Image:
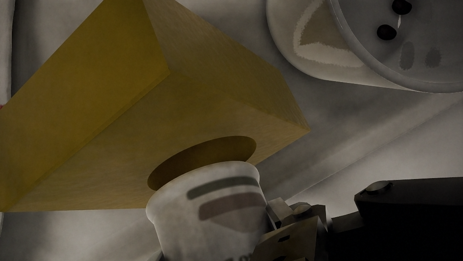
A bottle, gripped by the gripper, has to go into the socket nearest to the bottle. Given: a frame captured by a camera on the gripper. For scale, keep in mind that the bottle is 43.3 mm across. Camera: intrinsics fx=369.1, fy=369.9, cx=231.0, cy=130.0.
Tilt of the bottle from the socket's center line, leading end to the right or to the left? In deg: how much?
0 degrees

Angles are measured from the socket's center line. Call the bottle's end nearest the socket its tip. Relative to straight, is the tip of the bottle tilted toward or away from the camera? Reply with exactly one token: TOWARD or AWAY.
AWAY

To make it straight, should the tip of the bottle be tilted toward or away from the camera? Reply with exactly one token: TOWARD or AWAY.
TOWARD

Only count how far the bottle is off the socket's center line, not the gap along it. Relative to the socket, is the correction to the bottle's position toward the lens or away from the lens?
Away from the lens
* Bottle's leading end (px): (203, 191)
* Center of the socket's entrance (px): (203, 166)
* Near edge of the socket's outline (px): (196, 144)
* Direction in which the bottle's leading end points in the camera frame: [-0.36, -0.81, 0.47]
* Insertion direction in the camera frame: [-0.37, -0.84, 0.39]
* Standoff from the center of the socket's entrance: 10.9 mm
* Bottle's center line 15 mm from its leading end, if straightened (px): (217, 230)
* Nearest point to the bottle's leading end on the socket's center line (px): (213, 191)
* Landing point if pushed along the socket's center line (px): (193, 165)
